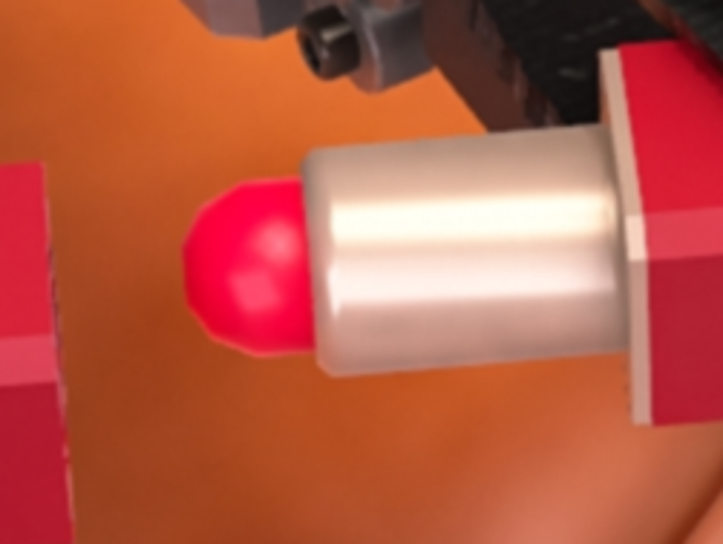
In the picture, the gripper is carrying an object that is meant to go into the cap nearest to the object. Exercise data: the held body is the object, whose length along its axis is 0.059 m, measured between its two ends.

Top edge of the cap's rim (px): x=48, y=229
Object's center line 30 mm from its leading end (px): x=623, y=236
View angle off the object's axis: 90°
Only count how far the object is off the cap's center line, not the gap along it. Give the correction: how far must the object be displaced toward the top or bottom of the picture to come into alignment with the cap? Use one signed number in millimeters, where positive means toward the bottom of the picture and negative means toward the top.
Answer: +5 mm
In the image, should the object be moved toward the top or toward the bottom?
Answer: Bottom
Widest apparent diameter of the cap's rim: 244 px
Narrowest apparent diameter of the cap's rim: 5 px
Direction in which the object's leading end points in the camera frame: [-1.00, 0.09, -0.02]
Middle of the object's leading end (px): x=183, y=274
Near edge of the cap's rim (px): x=56, y=353
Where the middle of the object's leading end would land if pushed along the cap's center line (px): x=53, y=285
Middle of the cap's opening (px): x=58, y=352
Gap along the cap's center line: 9 mm
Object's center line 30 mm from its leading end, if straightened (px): x=623, y=238
